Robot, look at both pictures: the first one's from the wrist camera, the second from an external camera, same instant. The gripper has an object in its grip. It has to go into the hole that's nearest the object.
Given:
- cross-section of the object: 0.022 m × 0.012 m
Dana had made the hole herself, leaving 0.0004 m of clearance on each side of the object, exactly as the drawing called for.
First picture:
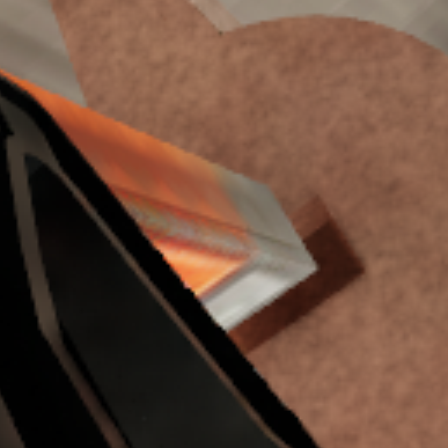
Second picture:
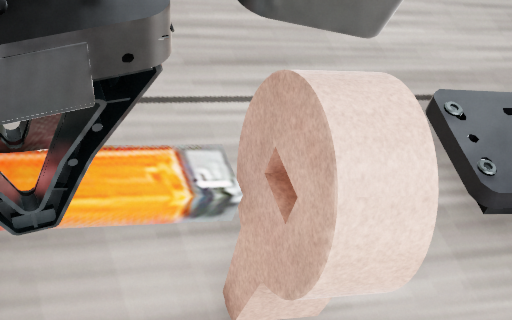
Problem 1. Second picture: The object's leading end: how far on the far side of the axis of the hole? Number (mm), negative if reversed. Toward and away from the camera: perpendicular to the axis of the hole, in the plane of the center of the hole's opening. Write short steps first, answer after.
The second picture: leading end at (227, 182), hole at (280, 184)
The first picture: leading end at (218, 280), hole at (273, 282)
Let g be the gap along the axis, d the offset away from the second picture's camera, and s the offset downward in the second picture
s ≈ -1.4 mm
In the second picture it looks 16.9 mm out along the axis: 0.9 g + 0.43 d = 16.9
In the first picture it looks 1.7 mm across the axis (down is positive): -0.99 d + 0.14 s = 1.7
Solving: g = 19.7 mm, d = -1.9 mm
Answer: -1.9

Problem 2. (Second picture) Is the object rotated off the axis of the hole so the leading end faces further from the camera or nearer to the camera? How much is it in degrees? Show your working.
Leading end at (227, 182)
50 mm back along its center line: (71, 186)
If it were straight, that would be at (70, 186)
The difference has a component of 1.0 px nearer to the camera
At about 0.78 px/mm, that's 1.0 / 0.78 = 1.3 mm
Its rear end leans asin(1.3 / 50) = 1° that way, so its leading end points further from the camera
Answer: 1° further

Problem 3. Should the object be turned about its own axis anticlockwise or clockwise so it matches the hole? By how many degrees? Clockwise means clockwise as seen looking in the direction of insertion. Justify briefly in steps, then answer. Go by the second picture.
Across its leading end, its midline runs from (217, 157) to (237, 208)
Matched to the hole, that would run from (217, 157) to (237, 207)
So it's rolled about 0°
Answer: 0°

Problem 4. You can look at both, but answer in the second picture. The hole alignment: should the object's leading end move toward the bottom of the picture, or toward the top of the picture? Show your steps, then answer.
Leading end at (227, 182), hole at (280, 184)
Gap along the axis ≈ 19.6 mm
Pushed straight in, it lands at (282, 180)
Its miss has a component of 4.2 px toward the top of the picture
Scale that way ≈ 3.06 px/mm
Offset = 4.2 / 3.06 = 1.4 mm
Answer: Down

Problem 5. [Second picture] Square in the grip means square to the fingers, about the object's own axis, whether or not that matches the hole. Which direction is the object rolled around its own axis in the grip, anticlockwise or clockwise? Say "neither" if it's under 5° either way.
neither
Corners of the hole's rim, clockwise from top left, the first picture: (184, 290), (318, 194), (366, 271), (226, 368)
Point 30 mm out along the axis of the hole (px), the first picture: (173, 250)
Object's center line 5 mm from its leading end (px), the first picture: (200, 275)
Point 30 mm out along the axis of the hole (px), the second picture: (194, 187)
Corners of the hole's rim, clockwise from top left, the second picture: (275, 146), (297, 197), (285, 224), (264, 173)
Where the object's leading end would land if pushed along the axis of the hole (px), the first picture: (279, 297)

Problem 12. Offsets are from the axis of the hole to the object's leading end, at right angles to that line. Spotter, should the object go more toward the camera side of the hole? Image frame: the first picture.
No

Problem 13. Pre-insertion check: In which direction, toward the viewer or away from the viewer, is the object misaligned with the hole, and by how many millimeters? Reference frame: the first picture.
Toward the viewer, 1.6 mm
